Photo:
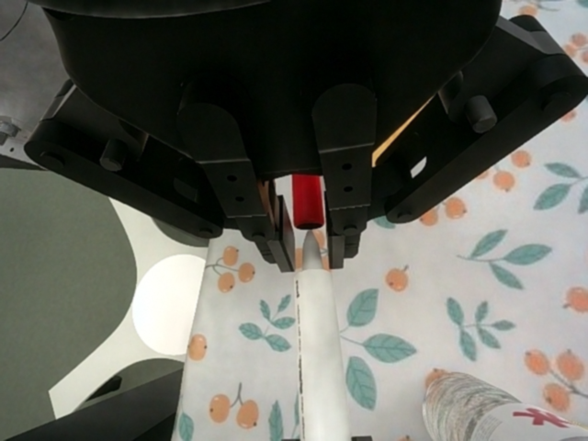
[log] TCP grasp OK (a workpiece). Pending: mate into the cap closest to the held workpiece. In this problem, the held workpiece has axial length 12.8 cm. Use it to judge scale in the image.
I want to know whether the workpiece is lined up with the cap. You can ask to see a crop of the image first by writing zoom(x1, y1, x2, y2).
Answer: zoom(260, 210, 360, 310)
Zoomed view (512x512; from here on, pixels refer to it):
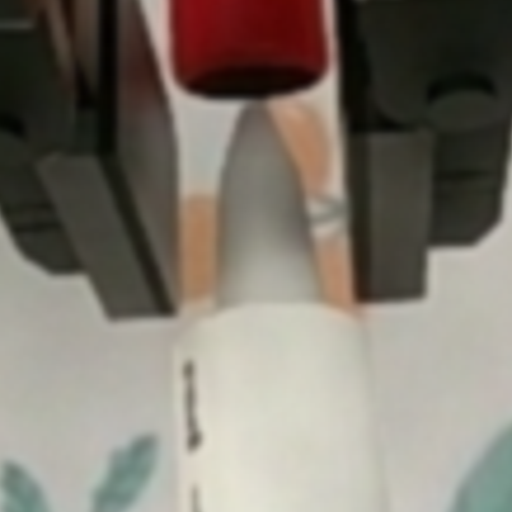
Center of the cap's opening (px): (252, 83)
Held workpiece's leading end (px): (254, 110)
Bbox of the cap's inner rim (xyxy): [184, 64, 318, 100]
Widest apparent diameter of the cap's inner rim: 134 px
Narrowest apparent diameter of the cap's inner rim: 35 px
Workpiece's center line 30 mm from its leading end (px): (276, 387)
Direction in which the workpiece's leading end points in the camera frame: [-0.03, -0.79, 0.61]
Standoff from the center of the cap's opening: 3 mm
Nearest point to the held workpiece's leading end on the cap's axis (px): (254, 111)
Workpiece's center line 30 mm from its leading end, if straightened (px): (276, 417)
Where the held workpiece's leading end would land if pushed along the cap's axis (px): (252, 81)

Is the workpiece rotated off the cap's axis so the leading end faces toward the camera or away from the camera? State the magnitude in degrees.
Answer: Away, 21 degrees

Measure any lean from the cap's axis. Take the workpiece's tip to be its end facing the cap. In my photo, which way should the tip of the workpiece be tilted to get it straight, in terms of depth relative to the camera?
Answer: Toward the camera

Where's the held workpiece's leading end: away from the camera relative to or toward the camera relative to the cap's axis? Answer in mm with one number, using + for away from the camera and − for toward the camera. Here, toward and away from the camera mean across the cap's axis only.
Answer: 0

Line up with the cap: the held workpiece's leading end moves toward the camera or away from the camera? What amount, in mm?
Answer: 0 mm
